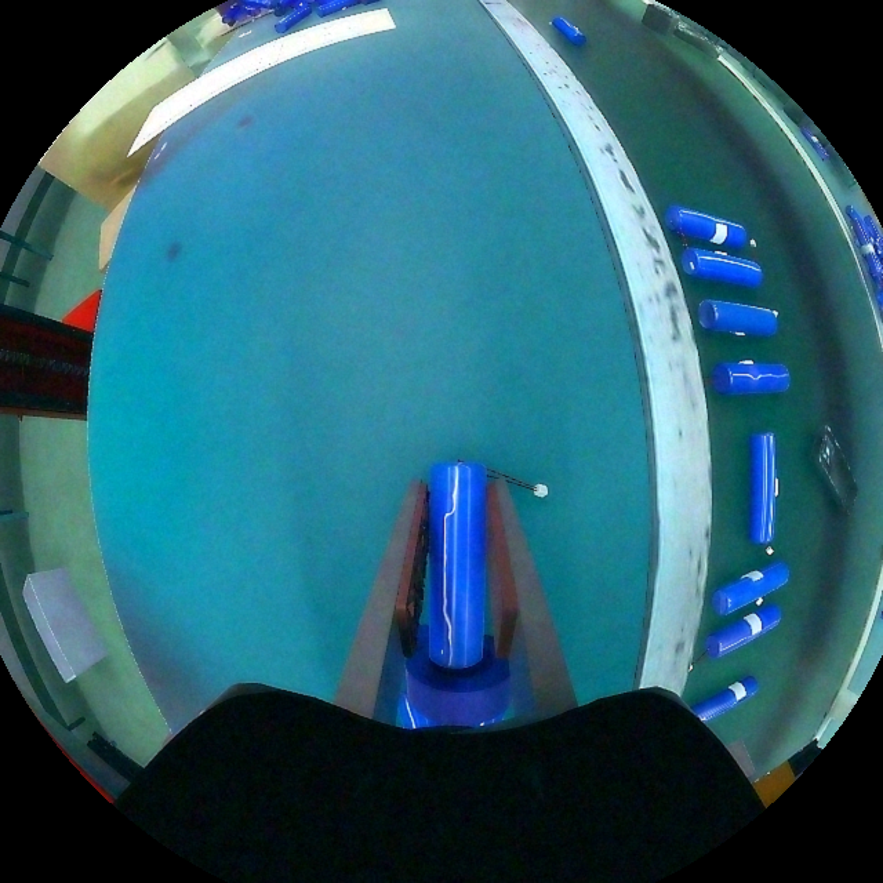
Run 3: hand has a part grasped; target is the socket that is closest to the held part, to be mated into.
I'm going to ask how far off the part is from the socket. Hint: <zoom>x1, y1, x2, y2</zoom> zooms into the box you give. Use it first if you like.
<zoom>320, 470, 560, 710</zoom>
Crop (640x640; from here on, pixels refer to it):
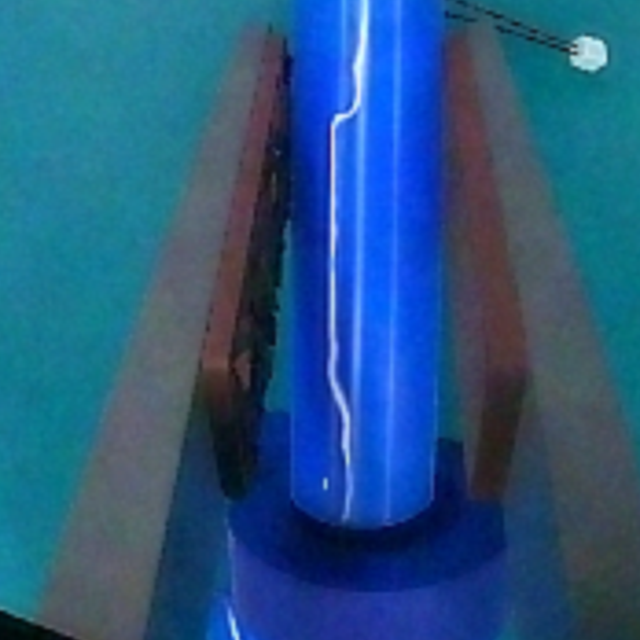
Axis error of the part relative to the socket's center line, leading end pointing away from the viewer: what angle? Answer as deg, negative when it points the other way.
-8
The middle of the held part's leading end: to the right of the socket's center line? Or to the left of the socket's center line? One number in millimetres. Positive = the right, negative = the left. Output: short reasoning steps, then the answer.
Leading end at [362, 499], socket at [376, 501]
Gap along the axis ≈ 2.6 mm
Pushed straight in, it lands at [362, 514]
Its miss has a component of 14.8 px to the left
Scale that way ≈ 7.67 px/mm
Offset = 14.8 / 7.67 = 1.9 mm
Answer: -1.9
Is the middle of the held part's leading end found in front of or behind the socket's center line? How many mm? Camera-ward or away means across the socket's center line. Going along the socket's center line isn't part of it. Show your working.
Leading end at [362, 499], socket at [376, 501]
Gap along the axis ≈ 2.6 mm
Pushed straight in, it lands at [362, 514]
Its miss has a component of 13.8 px toward the viewer
Scale that way ≈ 4.23 px/mm
Offset = 13.8 / 4.23 = 3.3 mm
Answer: In front, 3.3 mm
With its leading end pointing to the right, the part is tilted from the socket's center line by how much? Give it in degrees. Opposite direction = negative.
-1
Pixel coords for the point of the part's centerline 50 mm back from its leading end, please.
[368, 124]
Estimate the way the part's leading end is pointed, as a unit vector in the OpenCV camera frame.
[-0.01, 0.99, -0.16]
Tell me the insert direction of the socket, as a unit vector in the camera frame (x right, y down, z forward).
[0.02, 1.00, -0.02]
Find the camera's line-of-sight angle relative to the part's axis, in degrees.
63°
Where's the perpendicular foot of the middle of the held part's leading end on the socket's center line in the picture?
[377, 486]
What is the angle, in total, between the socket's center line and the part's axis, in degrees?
8°
